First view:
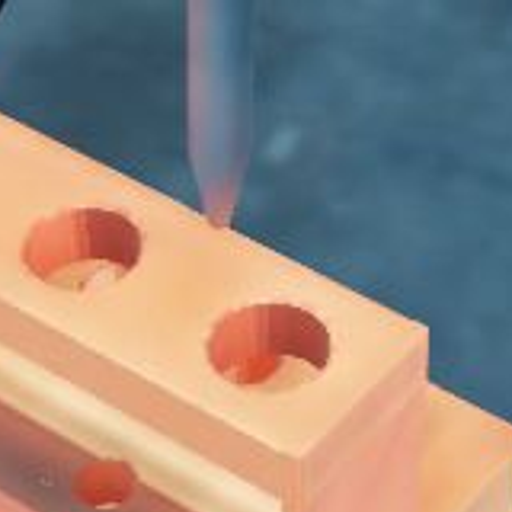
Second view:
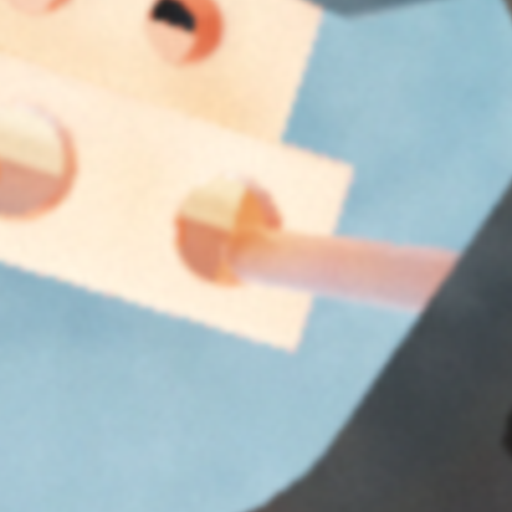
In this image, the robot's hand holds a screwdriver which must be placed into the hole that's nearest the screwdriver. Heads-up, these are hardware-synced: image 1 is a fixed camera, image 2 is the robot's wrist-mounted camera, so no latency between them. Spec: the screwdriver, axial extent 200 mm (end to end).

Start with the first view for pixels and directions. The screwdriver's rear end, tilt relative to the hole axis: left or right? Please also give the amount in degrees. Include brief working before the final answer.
Leading end at [218, 222]
20 mm back along its center line: [221, 50]
If it were straight, that would be at [208, 46]
The difference has a component of 12.9 px right
At about 11.4 px/mm, that's 12.9 / 11.4 = 1.1 mm
Its rear end leans asin(1.1 / 20) = 3° that way, so its leading end points left
Answer: Right, 3°
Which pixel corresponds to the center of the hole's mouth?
[269, 344]
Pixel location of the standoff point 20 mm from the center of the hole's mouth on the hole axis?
[263, 191]
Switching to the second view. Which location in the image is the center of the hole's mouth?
[229, 230]
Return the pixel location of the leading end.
[228, 251]
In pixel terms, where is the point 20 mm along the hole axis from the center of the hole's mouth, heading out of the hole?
[275, 237]
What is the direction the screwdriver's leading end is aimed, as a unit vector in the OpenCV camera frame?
[-0.43, 0.04, 0.90]
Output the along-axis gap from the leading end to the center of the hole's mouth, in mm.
16.5 mm
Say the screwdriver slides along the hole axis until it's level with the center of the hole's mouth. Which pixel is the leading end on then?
[193, 244]
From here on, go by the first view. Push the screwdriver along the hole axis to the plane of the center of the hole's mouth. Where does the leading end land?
[225, 346]
